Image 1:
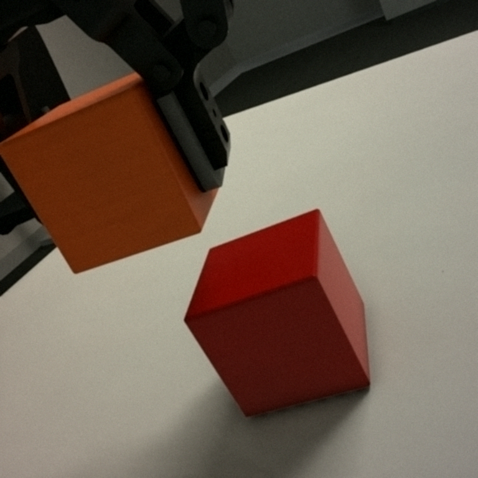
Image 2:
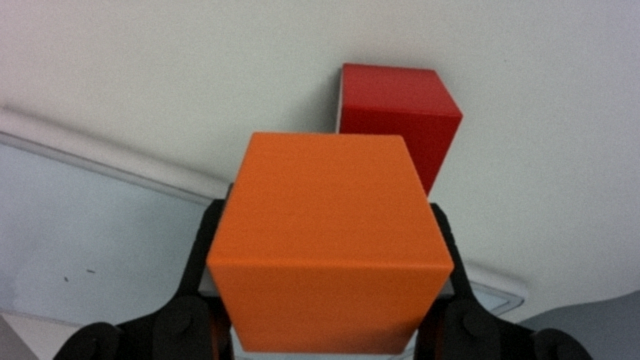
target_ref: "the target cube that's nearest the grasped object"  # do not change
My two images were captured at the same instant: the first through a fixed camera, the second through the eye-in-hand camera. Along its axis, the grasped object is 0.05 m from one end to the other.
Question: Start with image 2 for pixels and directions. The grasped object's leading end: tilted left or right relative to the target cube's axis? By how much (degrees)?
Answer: 3.6° left
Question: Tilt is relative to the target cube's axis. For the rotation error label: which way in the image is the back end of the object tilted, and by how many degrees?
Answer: Right, 3.6°
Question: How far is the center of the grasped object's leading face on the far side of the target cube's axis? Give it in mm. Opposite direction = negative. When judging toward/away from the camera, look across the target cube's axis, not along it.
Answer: -9
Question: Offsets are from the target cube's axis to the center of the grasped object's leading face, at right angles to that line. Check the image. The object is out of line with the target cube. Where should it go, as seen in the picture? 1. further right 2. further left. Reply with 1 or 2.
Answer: 1
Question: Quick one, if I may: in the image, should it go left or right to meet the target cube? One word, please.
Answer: right
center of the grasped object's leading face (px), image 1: (154, 223)
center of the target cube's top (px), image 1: (254, 259)
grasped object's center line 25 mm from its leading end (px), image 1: (123, 164)
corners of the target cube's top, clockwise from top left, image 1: (208, 247), (319, 206), (315, 275), (181, 319)
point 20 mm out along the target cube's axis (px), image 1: (230, 215)
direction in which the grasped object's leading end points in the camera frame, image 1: [0.39, 0.84, 0.38]
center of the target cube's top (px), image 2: (390, 158)
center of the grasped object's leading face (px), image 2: (324, 187)
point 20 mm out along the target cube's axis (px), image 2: (395, 188)
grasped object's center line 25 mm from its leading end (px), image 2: (325, 239)
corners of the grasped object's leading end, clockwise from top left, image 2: (252, 130), (402, 134), (378, 230), (266, 227)
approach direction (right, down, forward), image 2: [0.07, -0.67, 0.74]
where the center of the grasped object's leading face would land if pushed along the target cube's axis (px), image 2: (328, 148)
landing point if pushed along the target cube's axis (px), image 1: (188, 279)
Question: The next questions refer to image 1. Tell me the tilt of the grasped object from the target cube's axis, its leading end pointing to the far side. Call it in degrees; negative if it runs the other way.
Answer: 0.0
